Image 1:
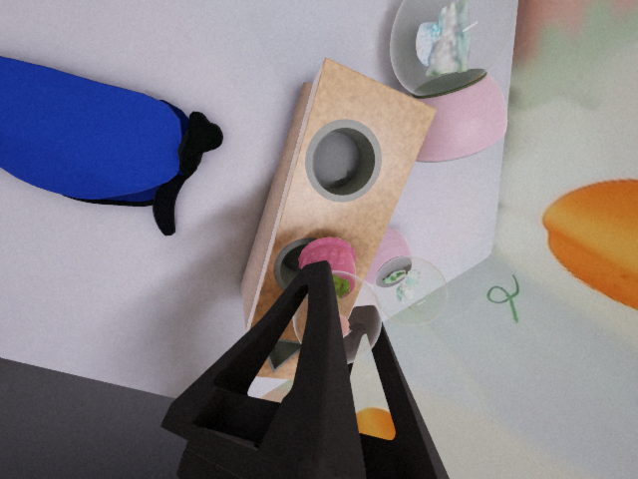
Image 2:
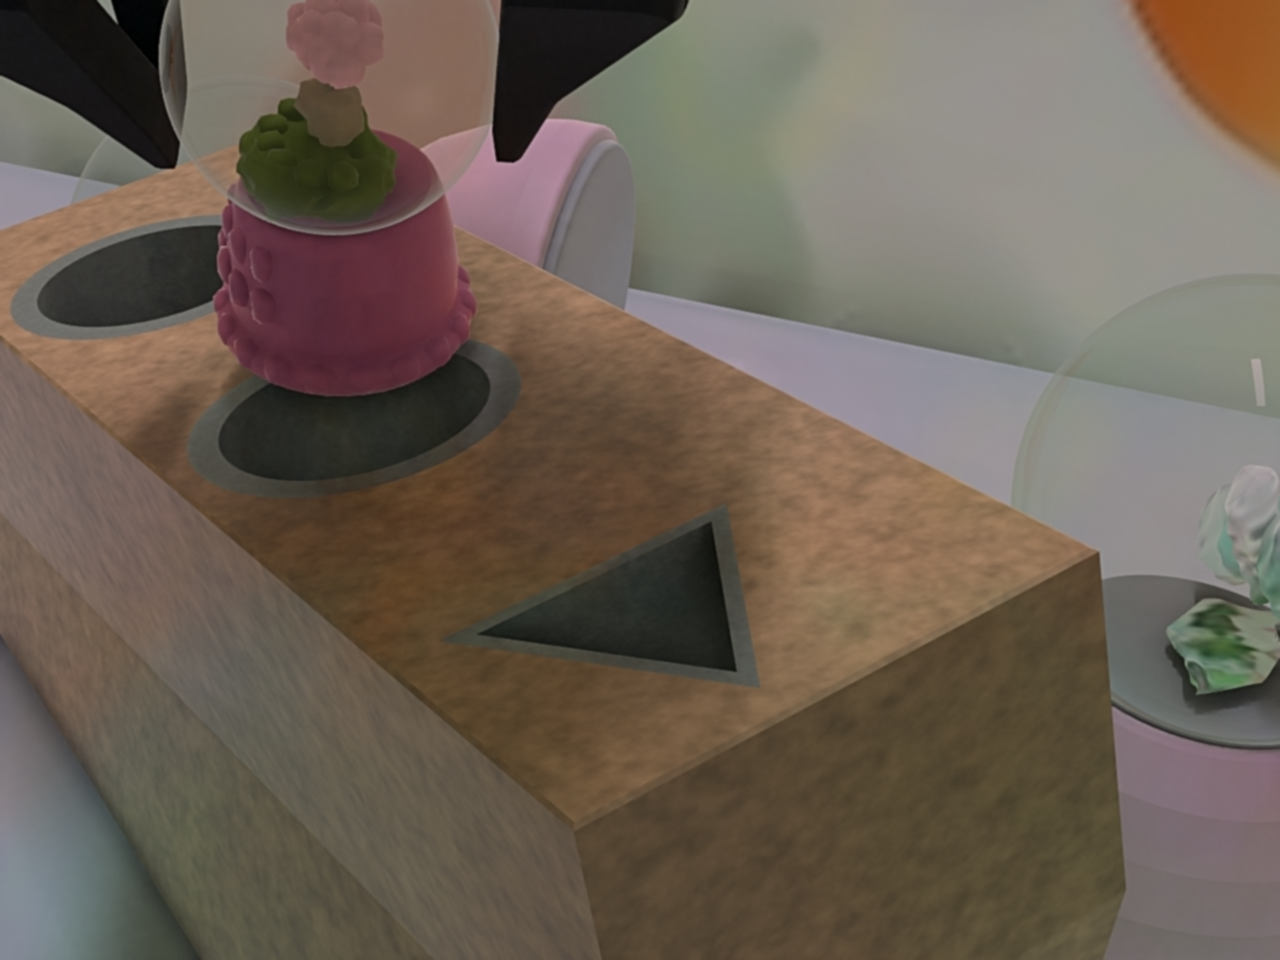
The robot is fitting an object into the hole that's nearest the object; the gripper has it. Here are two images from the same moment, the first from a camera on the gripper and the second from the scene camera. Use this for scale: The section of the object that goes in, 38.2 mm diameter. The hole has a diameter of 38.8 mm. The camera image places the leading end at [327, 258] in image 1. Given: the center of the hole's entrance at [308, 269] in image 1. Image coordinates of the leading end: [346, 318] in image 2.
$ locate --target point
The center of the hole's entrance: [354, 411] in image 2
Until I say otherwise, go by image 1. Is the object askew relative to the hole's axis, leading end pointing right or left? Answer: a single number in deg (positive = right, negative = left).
8
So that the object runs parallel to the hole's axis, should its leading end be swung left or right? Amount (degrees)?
8° left
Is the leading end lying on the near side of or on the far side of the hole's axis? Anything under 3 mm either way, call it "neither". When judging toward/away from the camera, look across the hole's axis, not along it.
near side
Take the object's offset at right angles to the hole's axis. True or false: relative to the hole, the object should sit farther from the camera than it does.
True
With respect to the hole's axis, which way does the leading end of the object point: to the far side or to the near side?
near side
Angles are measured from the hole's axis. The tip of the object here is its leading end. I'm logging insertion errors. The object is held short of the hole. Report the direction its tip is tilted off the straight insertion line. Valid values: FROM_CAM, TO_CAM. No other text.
TO_CAM
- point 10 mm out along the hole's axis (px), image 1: [309, 276]
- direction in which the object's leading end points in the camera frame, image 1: [-0.09, -0.62, 0.78]
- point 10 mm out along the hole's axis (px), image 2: [338, 347]
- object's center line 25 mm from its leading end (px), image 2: [338, 176]
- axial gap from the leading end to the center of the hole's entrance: 7.1 mm
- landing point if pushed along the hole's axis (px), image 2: [356, 361]
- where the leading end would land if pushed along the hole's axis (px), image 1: [325, 253]
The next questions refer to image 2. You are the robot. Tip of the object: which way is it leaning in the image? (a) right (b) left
b
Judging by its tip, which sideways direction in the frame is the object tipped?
Left
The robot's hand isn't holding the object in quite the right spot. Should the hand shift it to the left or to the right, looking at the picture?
It should shift it to the left.
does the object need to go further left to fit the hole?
yes
